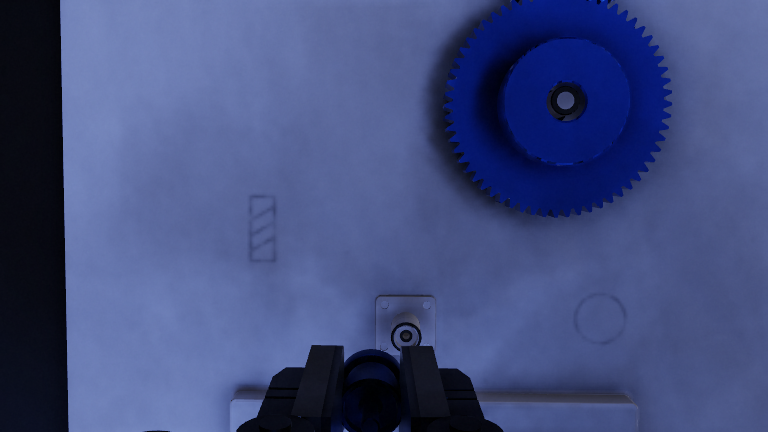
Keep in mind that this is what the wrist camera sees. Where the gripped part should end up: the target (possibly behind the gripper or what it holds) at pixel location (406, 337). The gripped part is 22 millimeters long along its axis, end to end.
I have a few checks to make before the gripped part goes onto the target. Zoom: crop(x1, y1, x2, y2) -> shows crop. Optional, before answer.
crop(300, 282, 450, 432)
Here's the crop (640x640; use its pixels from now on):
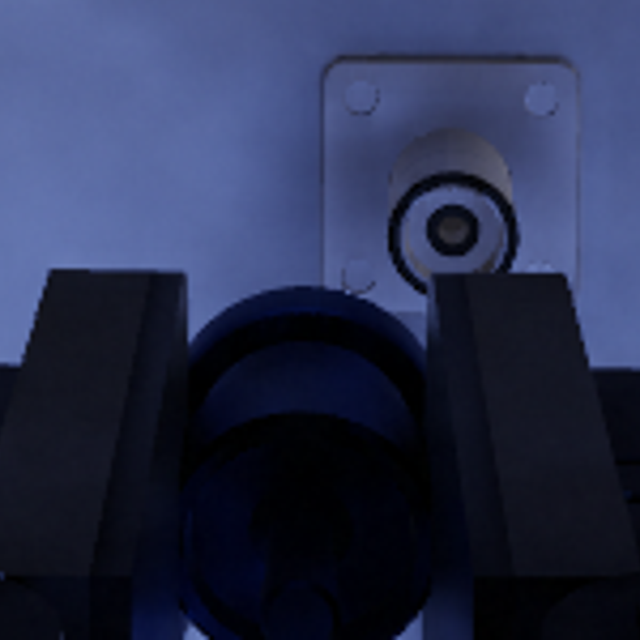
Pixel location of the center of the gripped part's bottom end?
(305, 412)
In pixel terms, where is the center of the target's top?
(453, 238)
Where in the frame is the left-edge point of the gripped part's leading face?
(166, 412)
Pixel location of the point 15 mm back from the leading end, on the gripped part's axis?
(300, 544)
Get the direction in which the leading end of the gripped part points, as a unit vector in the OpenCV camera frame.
[0.00, -0.21, 0.98]
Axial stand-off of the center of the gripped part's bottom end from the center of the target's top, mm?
Can't tell exactly when looking along the axis: about 22 to 43 mm. A look from the side would settle it.
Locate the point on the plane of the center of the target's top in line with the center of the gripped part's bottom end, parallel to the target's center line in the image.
(323, 262)
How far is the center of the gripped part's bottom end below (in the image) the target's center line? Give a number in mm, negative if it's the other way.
1.6
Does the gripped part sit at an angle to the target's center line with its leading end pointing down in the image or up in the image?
up
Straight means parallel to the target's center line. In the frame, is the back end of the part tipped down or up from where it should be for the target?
down
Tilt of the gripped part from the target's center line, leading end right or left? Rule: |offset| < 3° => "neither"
neither
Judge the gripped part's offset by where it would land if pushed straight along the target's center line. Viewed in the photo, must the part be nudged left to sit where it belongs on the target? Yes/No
No
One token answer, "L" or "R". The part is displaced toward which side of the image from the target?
L
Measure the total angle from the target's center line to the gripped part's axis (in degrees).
8
